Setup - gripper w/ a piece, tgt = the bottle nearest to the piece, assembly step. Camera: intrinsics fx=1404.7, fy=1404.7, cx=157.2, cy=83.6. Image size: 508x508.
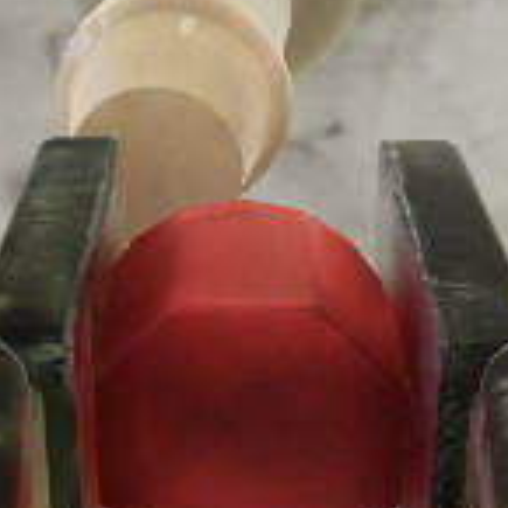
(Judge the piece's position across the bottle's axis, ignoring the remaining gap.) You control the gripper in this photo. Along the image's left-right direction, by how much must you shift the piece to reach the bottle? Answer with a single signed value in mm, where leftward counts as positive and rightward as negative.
+10.0 mm

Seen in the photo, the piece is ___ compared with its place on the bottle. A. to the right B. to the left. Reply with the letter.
A

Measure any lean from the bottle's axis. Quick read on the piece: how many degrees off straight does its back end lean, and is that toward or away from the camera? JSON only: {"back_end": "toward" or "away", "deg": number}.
{"back_end": "away", "deg": 2.2}

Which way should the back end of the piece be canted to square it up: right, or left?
It should be canted left.
